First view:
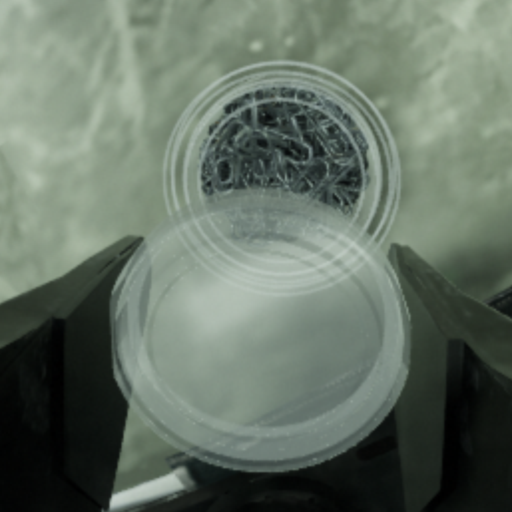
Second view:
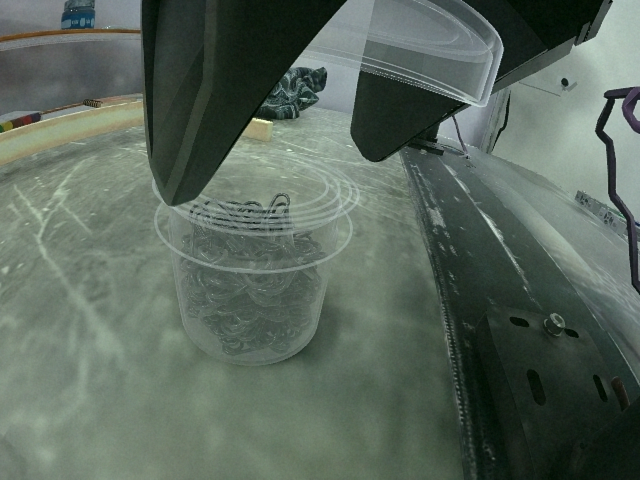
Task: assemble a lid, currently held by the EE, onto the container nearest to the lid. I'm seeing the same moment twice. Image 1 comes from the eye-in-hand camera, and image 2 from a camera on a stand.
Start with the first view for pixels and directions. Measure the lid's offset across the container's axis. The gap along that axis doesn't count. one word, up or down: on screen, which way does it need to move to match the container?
up
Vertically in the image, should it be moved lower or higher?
Higher
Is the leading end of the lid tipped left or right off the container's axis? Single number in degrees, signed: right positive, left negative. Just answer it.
0
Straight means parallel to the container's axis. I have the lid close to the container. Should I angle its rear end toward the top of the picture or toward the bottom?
Top
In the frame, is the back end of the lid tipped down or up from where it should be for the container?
down
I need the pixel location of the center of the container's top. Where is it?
[280, 182]
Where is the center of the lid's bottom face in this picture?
[260, 326]
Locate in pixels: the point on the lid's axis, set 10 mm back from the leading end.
[256, 349]
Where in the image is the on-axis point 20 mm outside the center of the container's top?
[277, 199]
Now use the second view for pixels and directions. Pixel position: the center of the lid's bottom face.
[338, 62]
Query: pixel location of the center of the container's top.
[257, 174]
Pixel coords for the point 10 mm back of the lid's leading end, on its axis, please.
[349, 17]
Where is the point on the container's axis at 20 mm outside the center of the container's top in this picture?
[264, 104]
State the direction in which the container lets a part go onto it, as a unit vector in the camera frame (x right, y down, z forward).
[-0.17, 0.85, 0.51]
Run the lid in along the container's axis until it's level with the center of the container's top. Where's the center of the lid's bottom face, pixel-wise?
[312, 208]
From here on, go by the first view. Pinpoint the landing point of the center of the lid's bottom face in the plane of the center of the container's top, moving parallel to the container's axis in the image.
[269, 275]
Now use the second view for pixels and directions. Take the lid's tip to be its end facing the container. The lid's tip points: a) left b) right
a
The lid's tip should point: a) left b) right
b
